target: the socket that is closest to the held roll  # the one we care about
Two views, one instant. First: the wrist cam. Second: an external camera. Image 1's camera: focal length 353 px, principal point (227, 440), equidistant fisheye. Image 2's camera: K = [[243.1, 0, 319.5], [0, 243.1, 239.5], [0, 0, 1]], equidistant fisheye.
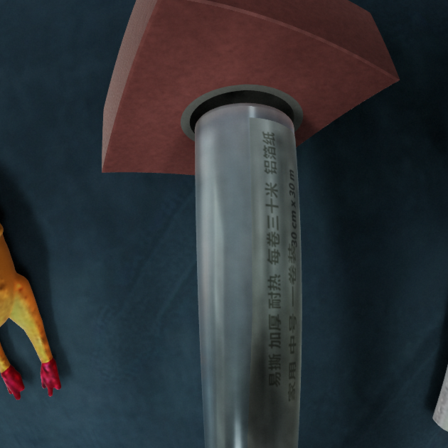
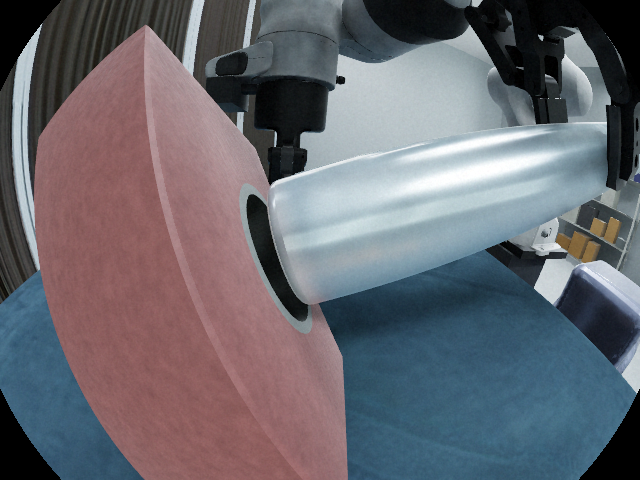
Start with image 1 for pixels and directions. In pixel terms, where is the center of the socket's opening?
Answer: (242, 120)
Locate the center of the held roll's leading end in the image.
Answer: (244, 124)
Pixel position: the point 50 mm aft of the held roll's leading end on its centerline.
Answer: (248, 235)
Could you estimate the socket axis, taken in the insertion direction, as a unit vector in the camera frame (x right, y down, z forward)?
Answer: [-0.08, -0.96, -0.25]
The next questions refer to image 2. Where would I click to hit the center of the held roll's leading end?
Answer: (288, 244)
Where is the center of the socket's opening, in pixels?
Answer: (280, 256)
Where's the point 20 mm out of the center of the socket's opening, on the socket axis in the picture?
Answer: (340, 231)
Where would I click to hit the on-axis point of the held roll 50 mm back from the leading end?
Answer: (440, 200)
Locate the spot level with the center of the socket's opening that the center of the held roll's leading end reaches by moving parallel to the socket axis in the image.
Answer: (276, 249)
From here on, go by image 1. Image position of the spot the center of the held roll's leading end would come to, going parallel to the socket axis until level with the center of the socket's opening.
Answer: (243, 117)
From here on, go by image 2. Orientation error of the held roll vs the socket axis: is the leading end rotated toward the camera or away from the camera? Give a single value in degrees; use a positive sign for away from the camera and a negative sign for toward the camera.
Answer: 1
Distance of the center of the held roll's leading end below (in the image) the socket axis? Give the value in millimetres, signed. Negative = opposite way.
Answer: -2.5
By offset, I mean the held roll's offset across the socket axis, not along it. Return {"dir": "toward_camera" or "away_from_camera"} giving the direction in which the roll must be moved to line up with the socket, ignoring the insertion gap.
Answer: {"dir": "away_from_camera"}
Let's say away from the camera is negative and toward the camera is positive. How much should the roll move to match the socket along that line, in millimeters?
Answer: -0.7 mm
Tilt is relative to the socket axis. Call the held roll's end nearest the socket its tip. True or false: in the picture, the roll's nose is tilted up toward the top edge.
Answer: True
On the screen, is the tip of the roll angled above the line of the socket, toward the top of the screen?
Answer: Yes
